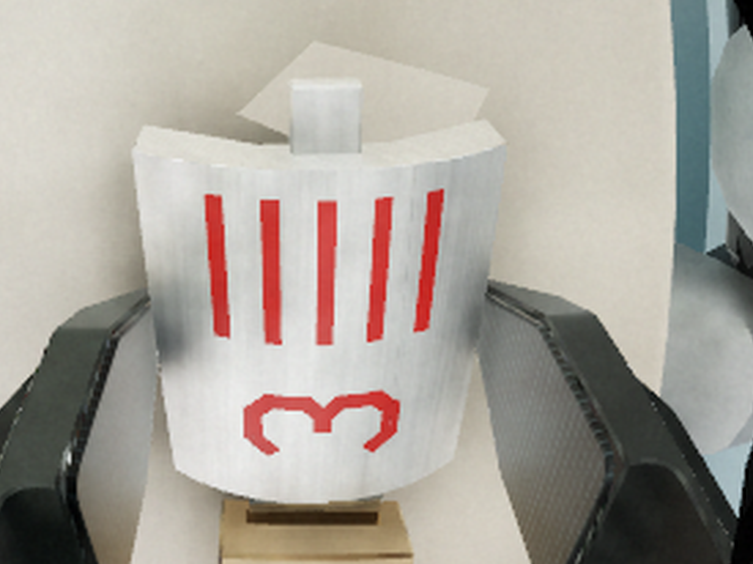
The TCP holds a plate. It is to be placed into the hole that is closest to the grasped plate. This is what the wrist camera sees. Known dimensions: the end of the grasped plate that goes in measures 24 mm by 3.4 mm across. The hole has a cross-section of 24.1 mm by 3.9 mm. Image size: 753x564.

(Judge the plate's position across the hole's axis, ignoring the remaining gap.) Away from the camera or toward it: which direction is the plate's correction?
Toward the camera.
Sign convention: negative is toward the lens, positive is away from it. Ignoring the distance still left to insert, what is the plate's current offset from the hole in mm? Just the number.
2.1
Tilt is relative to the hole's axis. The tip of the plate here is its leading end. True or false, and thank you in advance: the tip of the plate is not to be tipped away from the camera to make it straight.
True
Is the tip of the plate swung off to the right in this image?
Yes.
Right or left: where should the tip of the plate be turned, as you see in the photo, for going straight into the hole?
left
